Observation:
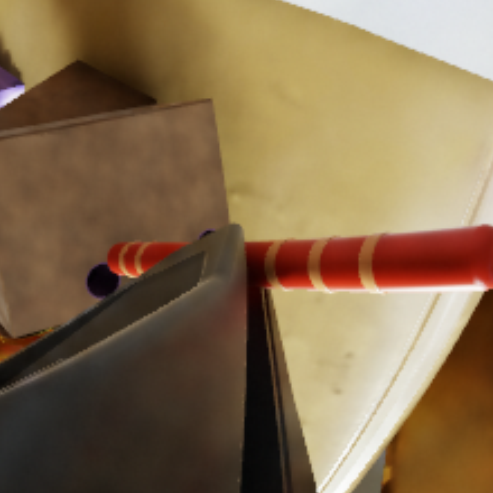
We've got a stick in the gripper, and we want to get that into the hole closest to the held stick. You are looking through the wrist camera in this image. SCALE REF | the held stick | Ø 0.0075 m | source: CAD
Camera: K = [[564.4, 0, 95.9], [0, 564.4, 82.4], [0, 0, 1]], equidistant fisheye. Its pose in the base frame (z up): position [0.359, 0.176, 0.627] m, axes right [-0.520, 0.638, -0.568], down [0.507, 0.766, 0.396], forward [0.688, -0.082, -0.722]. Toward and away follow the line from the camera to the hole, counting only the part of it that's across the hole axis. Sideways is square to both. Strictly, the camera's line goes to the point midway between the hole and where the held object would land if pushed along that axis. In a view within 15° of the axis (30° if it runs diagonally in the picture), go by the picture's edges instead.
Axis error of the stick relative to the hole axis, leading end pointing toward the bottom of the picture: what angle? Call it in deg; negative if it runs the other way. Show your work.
Leading end at (119, 258)
50 mm back along its center line: (278, 264)
If it were straight, that would be at (273, 317)
The difference has a component of 50.4 px toward the top of the picture
At about 6.79 px/mm, that's 50.4 / 6.79 = 7.4 mm
Its rear end leans asin(7.4 / 50) = 9° that way, so its leading end points toward the bottom of the picture
Final answer: 9
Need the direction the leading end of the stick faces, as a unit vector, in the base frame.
[0.94, -0.16, -0.29]
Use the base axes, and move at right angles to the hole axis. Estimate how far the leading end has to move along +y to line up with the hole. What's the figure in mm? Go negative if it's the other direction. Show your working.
Move toward the bottom of the picture ≈ 6.2 mm, along [0.46, 0.40, 0.79]
Move to the far side ≈ 4.3 mm, along [0.06, 0.87, -0.48]
y: 6.2 × 0.4 + 4.3 × 0.87 = 6.2 mm
Final answer: 6.2
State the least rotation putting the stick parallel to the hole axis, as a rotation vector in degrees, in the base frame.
[-1, 6, -7]
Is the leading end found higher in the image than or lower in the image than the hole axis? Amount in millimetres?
6.2 mm higher
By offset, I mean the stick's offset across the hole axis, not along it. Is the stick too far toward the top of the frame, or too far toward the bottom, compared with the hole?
Too far toward the top
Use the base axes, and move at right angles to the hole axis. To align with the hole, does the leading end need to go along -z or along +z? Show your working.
Move toward the bottom of the picture ≈ 6.2 mm, along [0.46, 0.40, 0.79]
Move to the far side ≈ 4.3 mm, along [0.06, 0.87, -0.48]
z: 6.2 × 0.79 + 4.3 × -0.48 = 2.8 mm
Final answer: +z
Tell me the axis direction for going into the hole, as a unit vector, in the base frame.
[0.88, -0.27, -0.38]
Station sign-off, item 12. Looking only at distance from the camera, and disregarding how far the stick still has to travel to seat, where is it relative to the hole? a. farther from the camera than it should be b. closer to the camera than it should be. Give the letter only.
b
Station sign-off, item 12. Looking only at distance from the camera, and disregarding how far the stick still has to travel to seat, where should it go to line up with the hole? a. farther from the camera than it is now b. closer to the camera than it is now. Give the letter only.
a
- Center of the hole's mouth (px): (103, 280)
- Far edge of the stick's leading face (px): (132, 264)
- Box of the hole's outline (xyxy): [87, 263, 119, 297]
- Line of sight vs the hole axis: 29 degrees
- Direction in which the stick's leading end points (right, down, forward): [-0.43, 0.24, 0.87]
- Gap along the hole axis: 9.7 mm
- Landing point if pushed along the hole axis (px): (100, 250)
